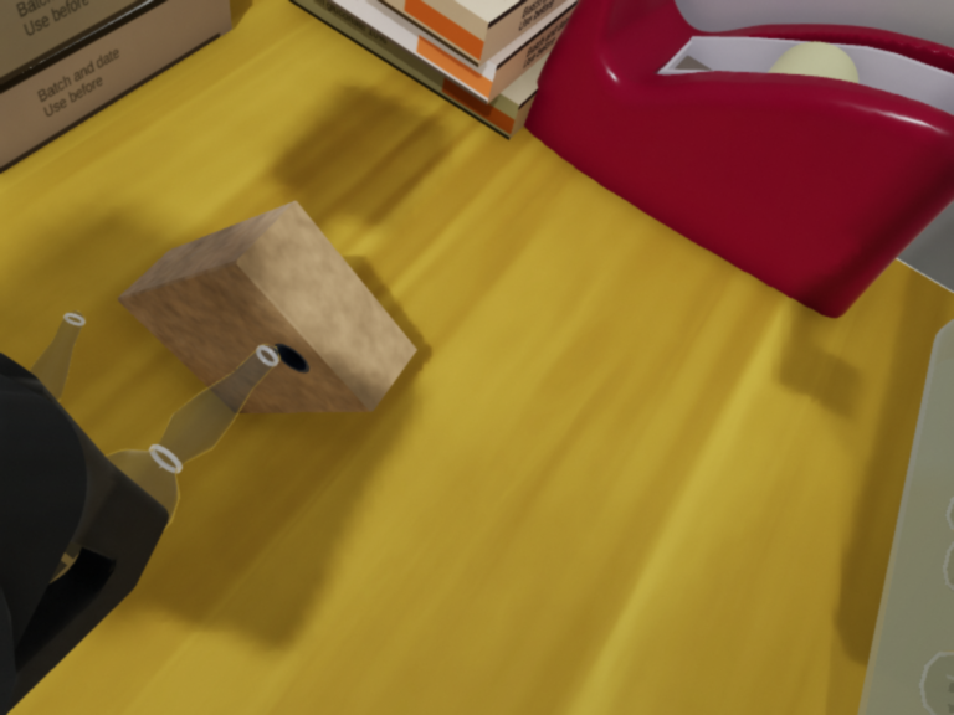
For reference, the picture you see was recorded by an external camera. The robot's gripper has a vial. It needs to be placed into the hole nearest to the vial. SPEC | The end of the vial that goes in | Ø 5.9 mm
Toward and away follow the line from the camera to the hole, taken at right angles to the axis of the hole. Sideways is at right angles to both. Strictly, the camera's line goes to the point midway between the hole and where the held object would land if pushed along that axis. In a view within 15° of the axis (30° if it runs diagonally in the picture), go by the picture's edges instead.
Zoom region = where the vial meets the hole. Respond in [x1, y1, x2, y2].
[170, 310, 360, 500]
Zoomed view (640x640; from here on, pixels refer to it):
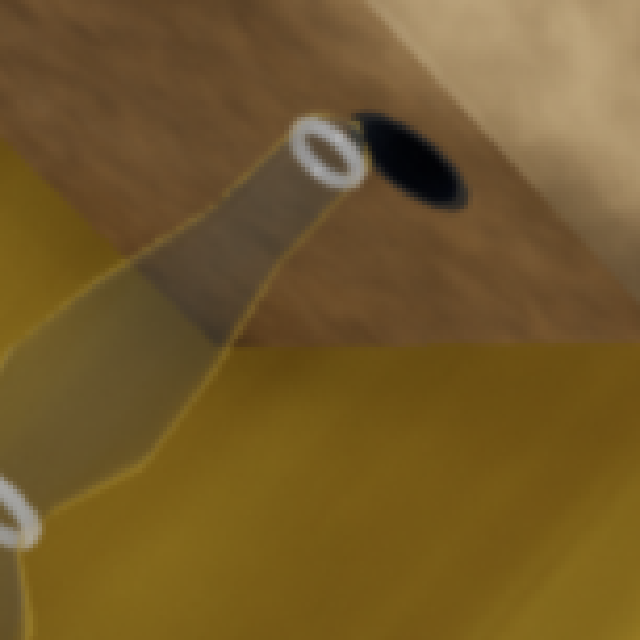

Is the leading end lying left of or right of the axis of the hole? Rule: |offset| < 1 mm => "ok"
Left

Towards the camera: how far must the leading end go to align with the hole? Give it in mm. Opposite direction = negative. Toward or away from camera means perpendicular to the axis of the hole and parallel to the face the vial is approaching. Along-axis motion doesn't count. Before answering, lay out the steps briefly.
Leading end at [357, 123], hole at [409, 162]
Gap along the axis ≈ 1.1 mm
Pushed straight in, it lands at [369, 110]
Its miss has a component of 15.9 px closer to the camera
Scale that way ≈ 6.56 px/mm
Offset = 15.9 / 6.56 = 2.4 mm
So: -2.4

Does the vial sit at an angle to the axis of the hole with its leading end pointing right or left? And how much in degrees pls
Right, 3°

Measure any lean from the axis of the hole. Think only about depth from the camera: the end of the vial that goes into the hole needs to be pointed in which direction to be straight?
Toward the camera

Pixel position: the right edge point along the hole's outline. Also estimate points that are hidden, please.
[455, 198]

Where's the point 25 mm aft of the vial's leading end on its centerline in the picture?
[76, 408]

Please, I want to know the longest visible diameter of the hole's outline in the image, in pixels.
117 px

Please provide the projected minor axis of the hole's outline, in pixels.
46 px

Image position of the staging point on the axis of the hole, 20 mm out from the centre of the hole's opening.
[203, 408]

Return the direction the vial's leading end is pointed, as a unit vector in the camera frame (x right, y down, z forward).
[0.44, -0.63, 0.64]

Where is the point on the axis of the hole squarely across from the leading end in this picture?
[398, 175]
